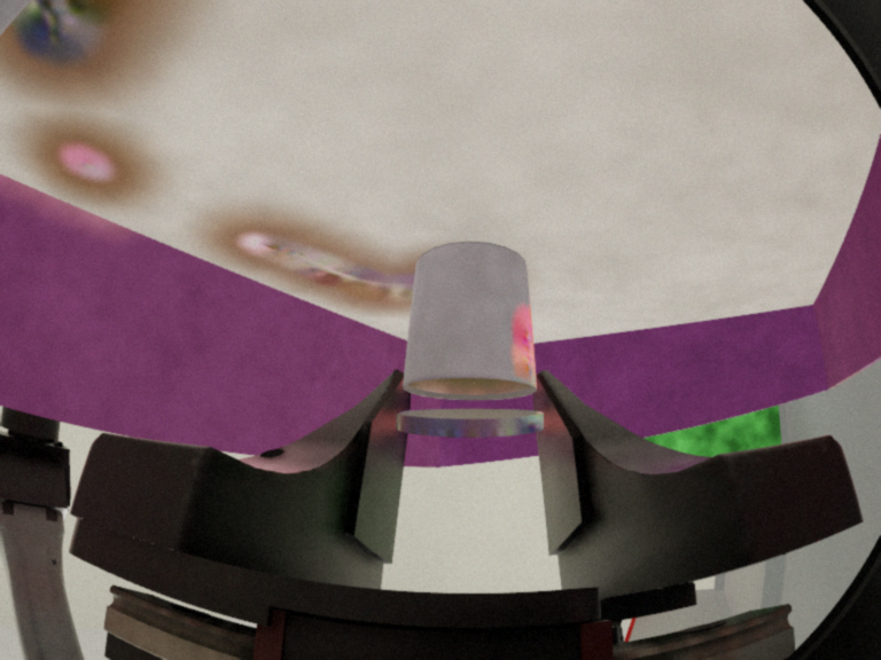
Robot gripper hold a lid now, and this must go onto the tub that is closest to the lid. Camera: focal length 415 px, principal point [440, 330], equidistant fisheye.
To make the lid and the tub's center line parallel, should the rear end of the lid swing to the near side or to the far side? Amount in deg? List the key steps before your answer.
If it were straight, the lid would be seen about 84° from end-on
It's seen about 94° from end-on
Its rear end leans 94 - 84 = 10° to the far side, so its leading end points to the near side
=> 10° to the near side
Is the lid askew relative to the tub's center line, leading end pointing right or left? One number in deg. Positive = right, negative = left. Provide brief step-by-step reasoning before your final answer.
Leading end at [469, 413]
10 mm back along its center line: [469, 443]
If it were straight, that would be at [468, 443]
The difference has a component of 0.6 px right
At about 3.11 px/mm, that's 0.6 / 3.11 = 0.2 mm
Its rear end leans asin(0.2 / 10) = 1° that way, so its leading end points left
=> -1
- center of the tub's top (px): [469, 390]
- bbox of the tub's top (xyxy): [426, 382, 512, 397]
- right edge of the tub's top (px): [513, 391]
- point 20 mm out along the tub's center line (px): [468, 451]
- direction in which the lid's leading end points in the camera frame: [0.00, -0.99, 0.13]
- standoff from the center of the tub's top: 7.4 mm
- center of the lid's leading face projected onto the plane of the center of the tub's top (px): [470, 390]
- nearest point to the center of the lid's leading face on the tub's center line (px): [469, 413]
